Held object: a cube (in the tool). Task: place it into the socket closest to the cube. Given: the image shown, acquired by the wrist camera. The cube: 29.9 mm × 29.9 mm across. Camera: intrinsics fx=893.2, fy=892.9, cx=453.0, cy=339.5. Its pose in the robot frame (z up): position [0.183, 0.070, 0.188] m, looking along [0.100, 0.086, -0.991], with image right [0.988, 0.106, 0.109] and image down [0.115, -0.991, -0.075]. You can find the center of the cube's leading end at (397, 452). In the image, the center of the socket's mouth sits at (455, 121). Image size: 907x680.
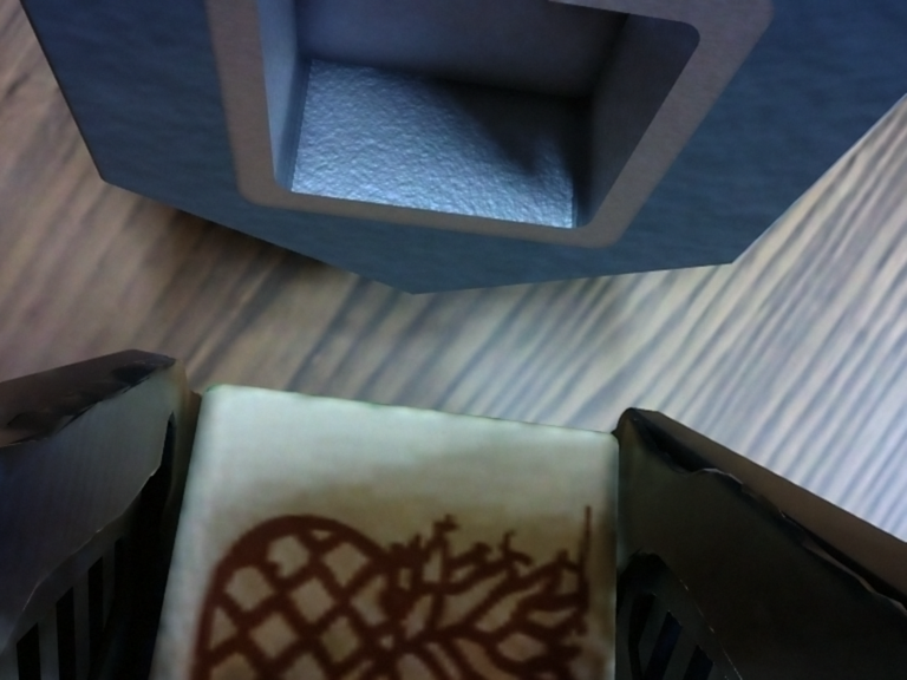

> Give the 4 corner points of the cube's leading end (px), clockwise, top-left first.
(201, 377), (626, 431), (526, 502), (230, 468)
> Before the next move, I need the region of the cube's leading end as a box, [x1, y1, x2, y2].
[201, 377, 626, 502]
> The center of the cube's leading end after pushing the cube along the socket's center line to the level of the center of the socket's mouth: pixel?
(429, 129)
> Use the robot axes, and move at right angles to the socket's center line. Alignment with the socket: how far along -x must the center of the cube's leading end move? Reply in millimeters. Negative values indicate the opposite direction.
-2.3
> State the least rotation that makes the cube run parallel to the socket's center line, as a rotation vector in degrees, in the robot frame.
[0, 0, 1]
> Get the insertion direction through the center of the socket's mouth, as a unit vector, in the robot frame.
[0.00, 0.96, -0.27]
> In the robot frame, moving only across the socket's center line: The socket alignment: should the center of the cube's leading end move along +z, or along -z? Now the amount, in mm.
+z, 1.8 mm
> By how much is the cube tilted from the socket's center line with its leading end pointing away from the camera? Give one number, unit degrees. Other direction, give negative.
0
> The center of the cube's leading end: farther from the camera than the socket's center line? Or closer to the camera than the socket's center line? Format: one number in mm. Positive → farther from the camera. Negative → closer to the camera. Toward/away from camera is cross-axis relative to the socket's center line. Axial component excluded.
1.7
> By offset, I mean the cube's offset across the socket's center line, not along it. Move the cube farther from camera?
No
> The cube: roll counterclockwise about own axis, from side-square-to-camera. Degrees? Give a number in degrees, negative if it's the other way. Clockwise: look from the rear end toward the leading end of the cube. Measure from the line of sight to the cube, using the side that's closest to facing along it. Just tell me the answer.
-5
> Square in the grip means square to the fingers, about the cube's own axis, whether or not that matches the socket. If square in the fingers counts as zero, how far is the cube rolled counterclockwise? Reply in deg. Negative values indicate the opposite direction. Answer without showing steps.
-1
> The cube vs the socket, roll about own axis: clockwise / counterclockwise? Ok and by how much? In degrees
clockwise, 2°
